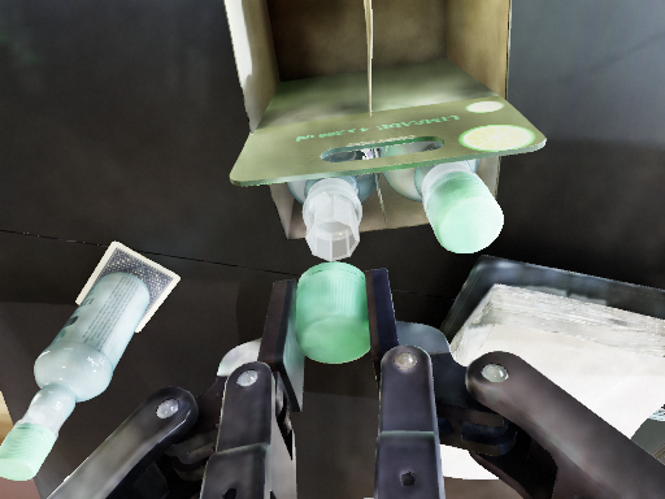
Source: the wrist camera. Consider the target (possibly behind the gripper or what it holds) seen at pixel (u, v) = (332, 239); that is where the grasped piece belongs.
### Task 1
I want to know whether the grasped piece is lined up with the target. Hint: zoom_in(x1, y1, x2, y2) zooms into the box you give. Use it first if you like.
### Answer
zoom_in(240, 160, 430, 350)
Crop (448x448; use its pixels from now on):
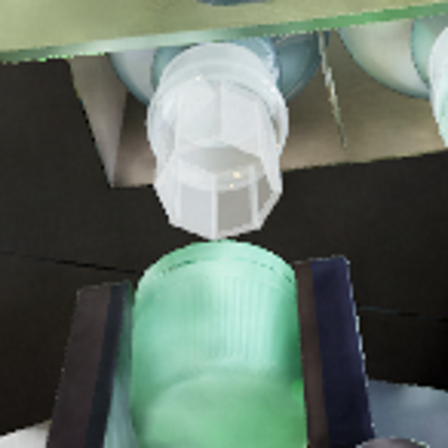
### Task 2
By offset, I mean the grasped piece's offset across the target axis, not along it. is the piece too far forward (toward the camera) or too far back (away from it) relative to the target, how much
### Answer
too far back, 5.6 mm
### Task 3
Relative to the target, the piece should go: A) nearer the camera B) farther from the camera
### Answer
A
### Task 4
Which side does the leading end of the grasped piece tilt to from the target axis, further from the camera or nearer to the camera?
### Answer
nearer
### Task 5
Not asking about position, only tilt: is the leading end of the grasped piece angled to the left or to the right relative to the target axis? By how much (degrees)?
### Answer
1 deg left
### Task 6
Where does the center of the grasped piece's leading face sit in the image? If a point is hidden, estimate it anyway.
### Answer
[219, 303]
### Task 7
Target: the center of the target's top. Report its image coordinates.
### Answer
[218, 188]
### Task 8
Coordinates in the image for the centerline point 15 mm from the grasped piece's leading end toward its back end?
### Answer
[222, 382]
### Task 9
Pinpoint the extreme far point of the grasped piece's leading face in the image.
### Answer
[220, 360]
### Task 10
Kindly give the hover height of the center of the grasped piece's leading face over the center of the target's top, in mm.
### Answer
22.5
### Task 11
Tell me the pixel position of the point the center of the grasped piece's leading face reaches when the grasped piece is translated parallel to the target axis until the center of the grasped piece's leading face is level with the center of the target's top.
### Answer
[218, 217]
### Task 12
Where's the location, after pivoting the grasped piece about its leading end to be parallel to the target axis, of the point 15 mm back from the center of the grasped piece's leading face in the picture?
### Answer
[220, 374]
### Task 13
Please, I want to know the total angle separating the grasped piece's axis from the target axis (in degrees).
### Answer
6
